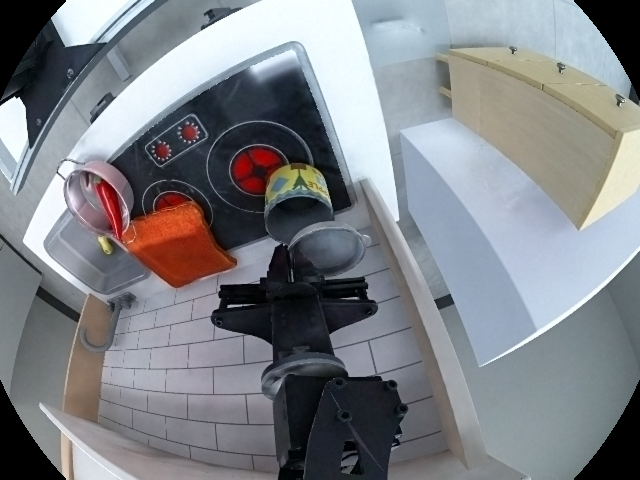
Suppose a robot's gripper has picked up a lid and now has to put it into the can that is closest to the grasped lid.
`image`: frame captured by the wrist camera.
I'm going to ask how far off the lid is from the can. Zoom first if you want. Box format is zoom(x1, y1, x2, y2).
zoom(240, 130, 400, 290)
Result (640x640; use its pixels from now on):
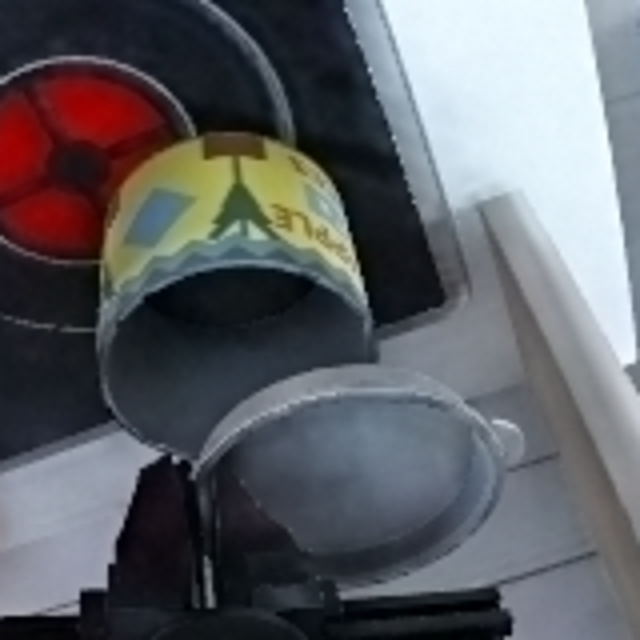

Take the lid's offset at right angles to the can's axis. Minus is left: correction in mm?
-18.5 mm

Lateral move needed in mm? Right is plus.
-18.5 mm
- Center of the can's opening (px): x=238, y=371
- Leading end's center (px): x=340, y=466
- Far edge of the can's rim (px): x=255, y=457
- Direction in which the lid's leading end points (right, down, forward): [-0.13, -0.75, 0.65]
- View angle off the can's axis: 44°
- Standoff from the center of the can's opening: 28.8 mm
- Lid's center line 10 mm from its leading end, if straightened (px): x=347, y=504
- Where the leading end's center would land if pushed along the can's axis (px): x=322, y=369
